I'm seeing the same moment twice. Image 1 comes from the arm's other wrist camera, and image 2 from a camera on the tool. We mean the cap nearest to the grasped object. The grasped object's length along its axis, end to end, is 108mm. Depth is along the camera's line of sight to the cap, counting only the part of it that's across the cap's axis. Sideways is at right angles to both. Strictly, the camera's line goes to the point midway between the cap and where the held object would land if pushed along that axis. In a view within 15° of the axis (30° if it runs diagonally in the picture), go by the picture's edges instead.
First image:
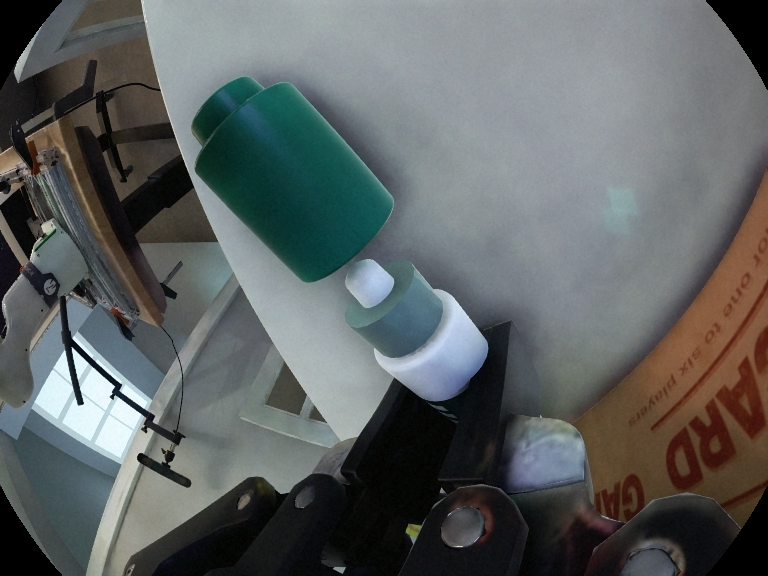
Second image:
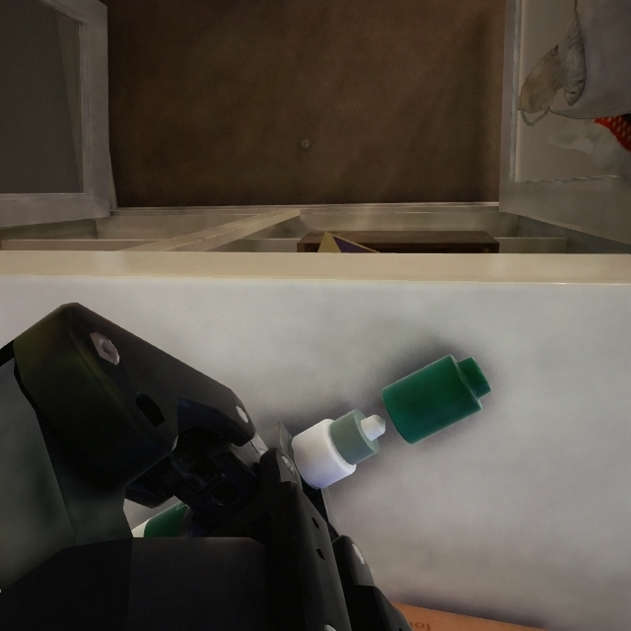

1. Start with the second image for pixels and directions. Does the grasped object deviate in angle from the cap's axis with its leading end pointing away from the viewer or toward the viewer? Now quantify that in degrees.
Away, 0.2 deg
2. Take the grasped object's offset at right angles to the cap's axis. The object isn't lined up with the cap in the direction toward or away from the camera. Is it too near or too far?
Too near
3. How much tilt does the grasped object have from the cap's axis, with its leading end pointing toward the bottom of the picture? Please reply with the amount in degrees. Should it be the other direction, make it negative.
-1.3
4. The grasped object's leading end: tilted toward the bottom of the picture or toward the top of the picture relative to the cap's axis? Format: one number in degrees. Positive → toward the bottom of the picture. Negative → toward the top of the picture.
-1.3
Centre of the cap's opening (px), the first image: (346, 237)
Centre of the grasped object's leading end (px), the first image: (350, 263)
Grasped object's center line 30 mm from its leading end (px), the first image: (449, 364)
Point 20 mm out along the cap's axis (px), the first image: (419, 317)
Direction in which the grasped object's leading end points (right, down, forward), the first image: [-0.62, -0.65, -0.45]
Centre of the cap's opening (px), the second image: (397, 416)
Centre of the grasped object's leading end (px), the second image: (385, 420)
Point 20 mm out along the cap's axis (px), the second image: (342, 444)
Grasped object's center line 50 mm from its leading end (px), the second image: (255, 490)
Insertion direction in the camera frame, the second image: [0.82, -0.50, -0.27]
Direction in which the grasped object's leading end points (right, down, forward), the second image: [0.81, -0.52, -0.26]
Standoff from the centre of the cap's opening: 3 mm
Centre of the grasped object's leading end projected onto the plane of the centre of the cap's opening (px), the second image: (395, 415)
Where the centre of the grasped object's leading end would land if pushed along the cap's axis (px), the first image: (336, 248)
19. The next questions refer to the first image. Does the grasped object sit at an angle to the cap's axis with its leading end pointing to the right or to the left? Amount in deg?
Left, 0.4 deg
